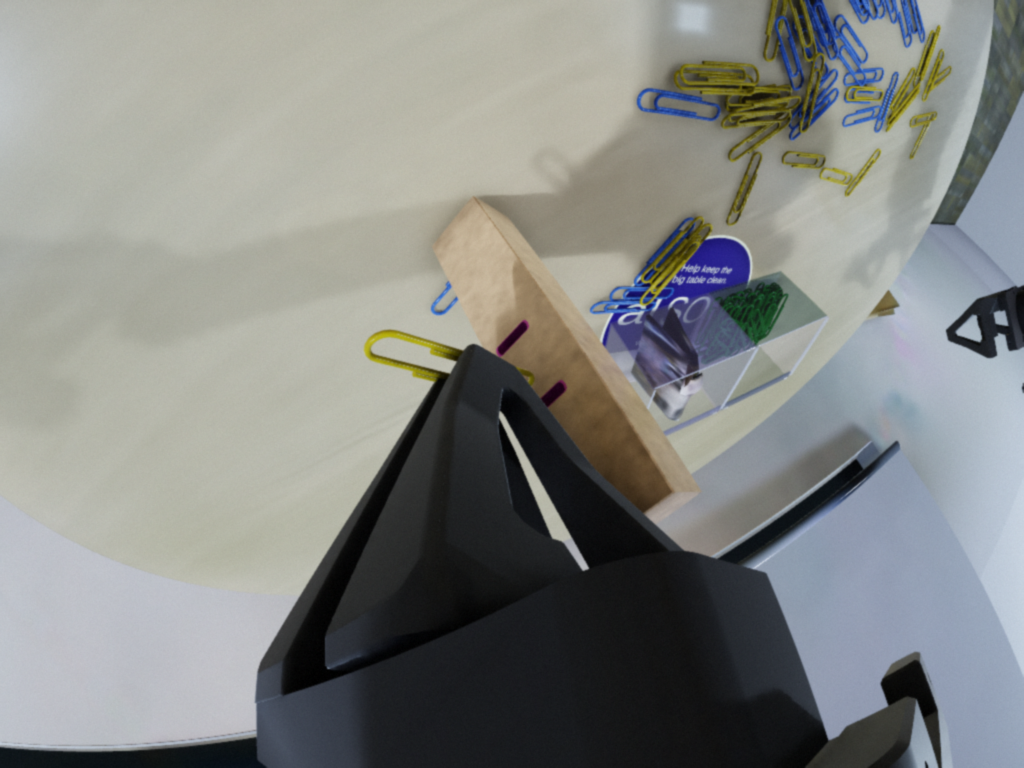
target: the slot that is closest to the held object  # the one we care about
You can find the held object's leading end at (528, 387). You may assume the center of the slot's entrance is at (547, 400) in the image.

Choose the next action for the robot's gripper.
Twist the held object 4° counterclockwise, as seen from its tail end. Shift the held object 2 mm down in the image and 3 mm towards the camera. Then guide it straight in.

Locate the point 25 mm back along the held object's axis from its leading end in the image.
(459, 369)

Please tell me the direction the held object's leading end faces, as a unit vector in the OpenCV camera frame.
[0.67, 0.18, 0.72]

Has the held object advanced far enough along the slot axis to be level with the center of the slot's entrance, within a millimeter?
No

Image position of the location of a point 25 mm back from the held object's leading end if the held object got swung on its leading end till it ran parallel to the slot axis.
(460, 367)

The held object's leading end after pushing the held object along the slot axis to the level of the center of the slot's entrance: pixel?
(539, 390)
